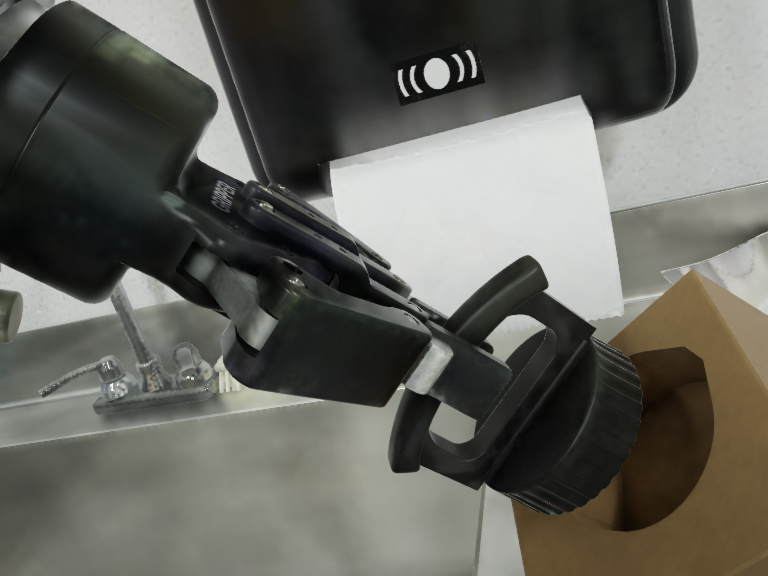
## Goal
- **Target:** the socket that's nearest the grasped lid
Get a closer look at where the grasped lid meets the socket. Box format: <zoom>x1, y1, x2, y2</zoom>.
<zoom>358, 166, 768, 576</zoom>
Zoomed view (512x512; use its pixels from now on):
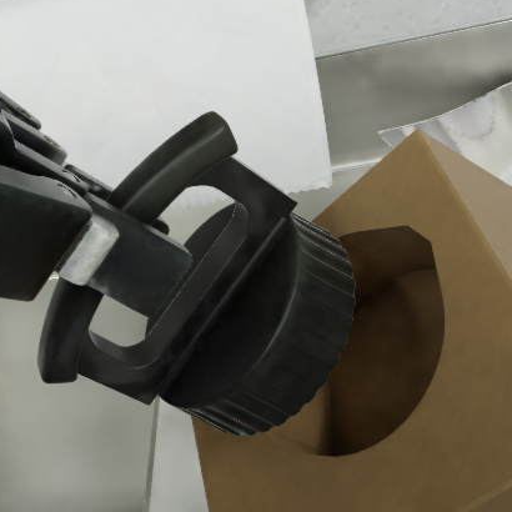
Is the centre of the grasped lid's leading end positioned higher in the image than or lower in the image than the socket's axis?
lower
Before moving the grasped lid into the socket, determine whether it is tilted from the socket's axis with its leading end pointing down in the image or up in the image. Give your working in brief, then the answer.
Leading end at (267, 326)
30 mm back along its center line: (192, 284)
If it were straight, that would be at (191, 291)
The difference has a component of 5.6 px up in the image
At about 3.39 px/mm, that's 5.6 / 3.39 = 1.7 mm
Its back end leans asin(1.7 / 30) = 3° that way, so its leading end points down in the image
So: down
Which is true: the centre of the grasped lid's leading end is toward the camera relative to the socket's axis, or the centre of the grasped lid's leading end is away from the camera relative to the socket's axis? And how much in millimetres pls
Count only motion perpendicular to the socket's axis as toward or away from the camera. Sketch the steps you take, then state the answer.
Leading end at (267, 326), socket at (342, 338)
Gap along the axis ≈ 21.9 mm
Pushed straight in, it lands at (319, 350)
Its miss has a component of 16.4 px away from the camera
Scale that way ≈ 2.34 px/mm
Offset = 16.4 / 2.34 = 7.0 mm
So: away, 7.0 mm
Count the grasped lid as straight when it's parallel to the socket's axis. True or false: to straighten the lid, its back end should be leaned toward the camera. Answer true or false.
true
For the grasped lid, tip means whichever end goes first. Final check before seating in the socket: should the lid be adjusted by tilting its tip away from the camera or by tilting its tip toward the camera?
It should be adjusted by tilting its tip 3° away from the camera.
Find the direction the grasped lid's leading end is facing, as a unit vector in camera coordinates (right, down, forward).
[0.83, 0.47, 0.30]
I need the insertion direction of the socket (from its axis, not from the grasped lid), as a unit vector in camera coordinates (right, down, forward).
[0.84, 0.42, 0.34]
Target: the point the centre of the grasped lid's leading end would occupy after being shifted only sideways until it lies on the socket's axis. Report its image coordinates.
(290, 313)
